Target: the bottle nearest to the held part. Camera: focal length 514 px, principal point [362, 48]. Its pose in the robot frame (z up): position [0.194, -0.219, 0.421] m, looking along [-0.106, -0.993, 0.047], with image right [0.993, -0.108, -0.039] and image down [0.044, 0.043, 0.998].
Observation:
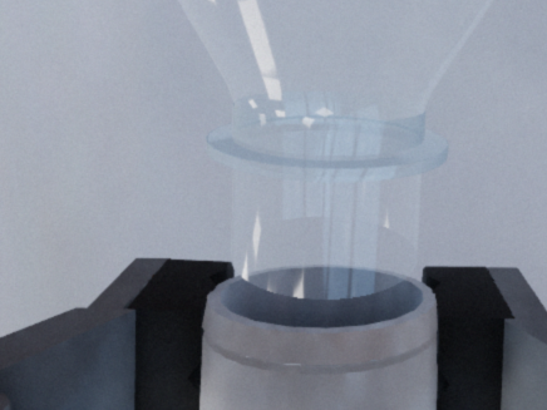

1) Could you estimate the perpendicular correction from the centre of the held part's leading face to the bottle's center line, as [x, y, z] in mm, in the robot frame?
[-0.4, -2.6, 0.0]
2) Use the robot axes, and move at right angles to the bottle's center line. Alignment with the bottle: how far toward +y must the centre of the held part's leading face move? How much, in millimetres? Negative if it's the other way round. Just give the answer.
-3
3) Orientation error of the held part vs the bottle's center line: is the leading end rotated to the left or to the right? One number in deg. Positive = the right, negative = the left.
0
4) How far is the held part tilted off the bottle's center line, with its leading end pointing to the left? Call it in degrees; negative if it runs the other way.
0
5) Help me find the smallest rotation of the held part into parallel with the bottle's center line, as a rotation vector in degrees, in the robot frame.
[12, -2, 0]
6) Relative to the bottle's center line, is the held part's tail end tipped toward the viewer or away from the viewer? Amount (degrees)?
toward, 13°
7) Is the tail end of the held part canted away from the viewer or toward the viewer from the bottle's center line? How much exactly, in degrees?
toward, 13°
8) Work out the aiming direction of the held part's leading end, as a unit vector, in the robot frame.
[-0.04, -0.22, -0.98]
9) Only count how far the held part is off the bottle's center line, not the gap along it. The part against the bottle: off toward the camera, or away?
toward the camera
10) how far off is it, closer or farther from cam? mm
closer, 3 mm
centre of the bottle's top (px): [328, 149]
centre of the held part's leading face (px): [323, 291]
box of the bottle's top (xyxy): [207, 126, 446, 186]
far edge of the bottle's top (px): [329, 126]
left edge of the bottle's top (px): [210, 146]
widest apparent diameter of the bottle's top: 240 px
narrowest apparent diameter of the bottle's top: 60 px
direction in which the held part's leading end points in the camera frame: [0.02, -0.98, 0.17]
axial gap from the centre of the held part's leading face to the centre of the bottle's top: 19 mm
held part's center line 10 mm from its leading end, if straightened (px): [320, 362]
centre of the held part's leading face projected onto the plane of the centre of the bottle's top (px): [328, 154]
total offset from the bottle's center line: 3 mm
